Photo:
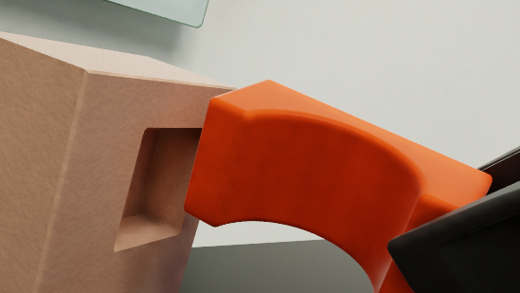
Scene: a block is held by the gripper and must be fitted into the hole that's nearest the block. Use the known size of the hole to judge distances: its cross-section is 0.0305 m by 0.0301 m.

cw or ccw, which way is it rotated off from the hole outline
ccw
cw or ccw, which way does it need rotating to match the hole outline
cw
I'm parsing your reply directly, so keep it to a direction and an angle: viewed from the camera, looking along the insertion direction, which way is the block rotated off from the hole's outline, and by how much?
counterclockwise 12°
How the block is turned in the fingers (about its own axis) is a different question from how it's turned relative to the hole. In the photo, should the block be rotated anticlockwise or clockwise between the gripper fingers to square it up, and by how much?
It should be rotated 5° anticlockwise between the fingers.
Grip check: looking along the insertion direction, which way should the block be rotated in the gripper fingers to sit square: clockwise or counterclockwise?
Counterclockwise
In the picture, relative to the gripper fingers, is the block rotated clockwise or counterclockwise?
It's rotated clockwise.
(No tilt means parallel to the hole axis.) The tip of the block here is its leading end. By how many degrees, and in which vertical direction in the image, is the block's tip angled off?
4° up
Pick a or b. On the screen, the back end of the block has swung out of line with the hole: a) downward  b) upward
a
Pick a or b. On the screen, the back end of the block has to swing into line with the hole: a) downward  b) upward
b
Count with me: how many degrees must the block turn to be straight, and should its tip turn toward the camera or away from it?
2 degrees, away from the camera.
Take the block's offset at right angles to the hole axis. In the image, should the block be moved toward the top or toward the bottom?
Bottom
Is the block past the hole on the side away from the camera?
Yes
